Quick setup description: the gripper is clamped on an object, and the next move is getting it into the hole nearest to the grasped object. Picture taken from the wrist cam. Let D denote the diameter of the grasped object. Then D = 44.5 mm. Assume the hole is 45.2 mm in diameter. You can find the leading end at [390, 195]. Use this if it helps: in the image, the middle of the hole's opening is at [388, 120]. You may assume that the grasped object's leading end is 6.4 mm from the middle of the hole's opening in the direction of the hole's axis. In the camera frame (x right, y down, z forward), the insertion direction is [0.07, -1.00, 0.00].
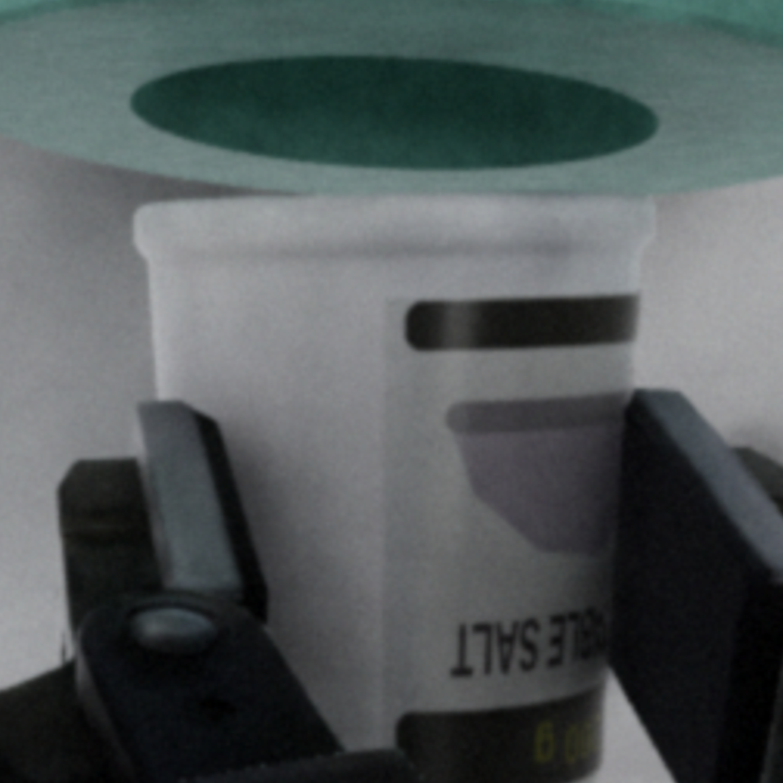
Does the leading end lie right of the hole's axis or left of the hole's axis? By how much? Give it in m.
0.001 m right

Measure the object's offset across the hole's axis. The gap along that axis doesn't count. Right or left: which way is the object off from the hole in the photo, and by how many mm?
Right, 1 mm

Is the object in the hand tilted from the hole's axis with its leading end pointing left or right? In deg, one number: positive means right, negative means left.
-3

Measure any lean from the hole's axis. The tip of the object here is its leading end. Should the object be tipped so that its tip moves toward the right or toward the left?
Its tip should move toward the right.

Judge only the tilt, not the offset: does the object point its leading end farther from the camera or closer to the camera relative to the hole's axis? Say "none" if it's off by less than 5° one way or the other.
closer

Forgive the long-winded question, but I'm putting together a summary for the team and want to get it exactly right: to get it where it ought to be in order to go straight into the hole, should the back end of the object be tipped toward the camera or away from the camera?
Toward

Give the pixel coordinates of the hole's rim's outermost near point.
[393, 56]

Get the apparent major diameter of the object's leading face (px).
519

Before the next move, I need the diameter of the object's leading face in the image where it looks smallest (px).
9

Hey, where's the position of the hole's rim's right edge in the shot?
[657, 133]

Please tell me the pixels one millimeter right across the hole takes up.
11.7

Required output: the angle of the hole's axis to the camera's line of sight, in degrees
78

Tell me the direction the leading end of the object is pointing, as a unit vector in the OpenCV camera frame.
[-0.01, -0.99, -0.15]

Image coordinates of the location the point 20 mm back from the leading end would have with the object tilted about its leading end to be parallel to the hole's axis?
[373, 425]

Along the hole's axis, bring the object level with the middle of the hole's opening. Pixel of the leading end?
[396, 121]
